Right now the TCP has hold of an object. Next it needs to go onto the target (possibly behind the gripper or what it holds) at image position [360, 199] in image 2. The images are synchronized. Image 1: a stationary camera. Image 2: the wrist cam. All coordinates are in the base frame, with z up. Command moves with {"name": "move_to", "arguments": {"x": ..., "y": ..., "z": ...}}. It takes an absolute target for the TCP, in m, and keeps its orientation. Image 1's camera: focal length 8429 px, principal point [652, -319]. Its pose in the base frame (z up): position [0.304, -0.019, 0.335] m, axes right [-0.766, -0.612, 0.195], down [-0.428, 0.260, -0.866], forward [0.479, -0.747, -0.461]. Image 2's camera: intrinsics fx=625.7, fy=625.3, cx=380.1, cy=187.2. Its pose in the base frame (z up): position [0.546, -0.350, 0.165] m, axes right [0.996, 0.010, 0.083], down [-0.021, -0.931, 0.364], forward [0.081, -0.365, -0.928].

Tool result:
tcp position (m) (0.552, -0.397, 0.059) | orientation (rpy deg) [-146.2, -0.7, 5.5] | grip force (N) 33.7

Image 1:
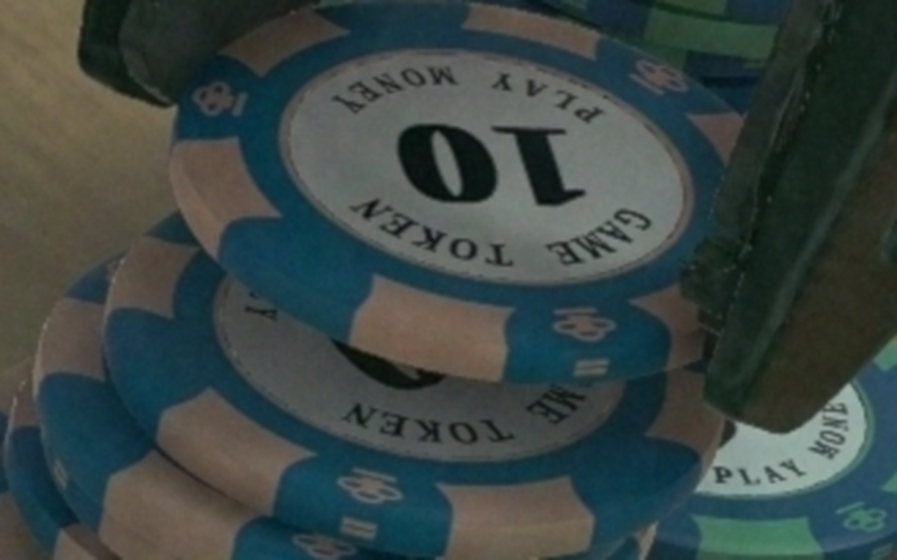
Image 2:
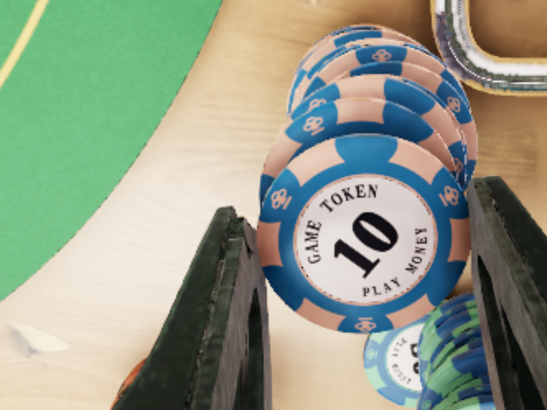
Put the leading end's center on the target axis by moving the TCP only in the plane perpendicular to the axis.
{"name": "move_to", "arguments": {"x": 0.552, "y": -0.393, "z": 0.059}}
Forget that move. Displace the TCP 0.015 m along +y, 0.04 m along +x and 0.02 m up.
{"name": "move_to", "arguments": {"x": 0.592, "y": -0.382, "z": 0.079}}
